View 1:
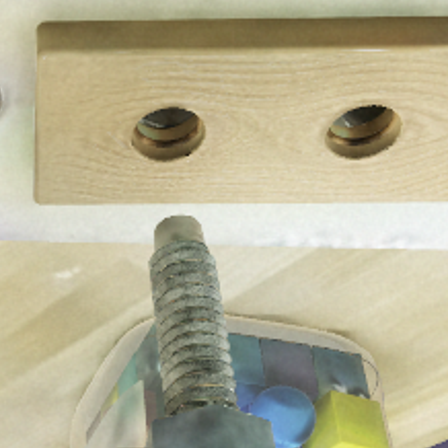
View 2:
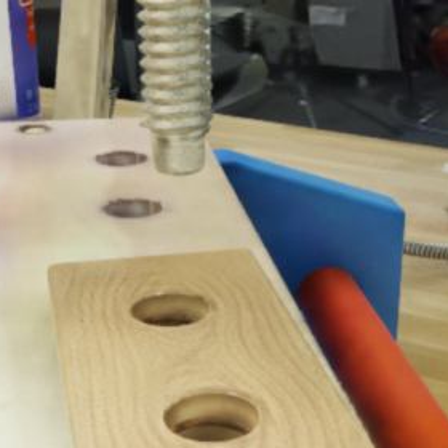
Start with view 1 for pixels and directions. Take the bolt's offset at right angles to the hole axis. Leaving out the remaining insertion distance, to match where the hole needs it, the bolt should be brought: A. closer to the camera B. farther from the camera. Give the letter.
B
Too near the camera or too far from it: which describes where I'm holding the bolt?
Too near the camera.
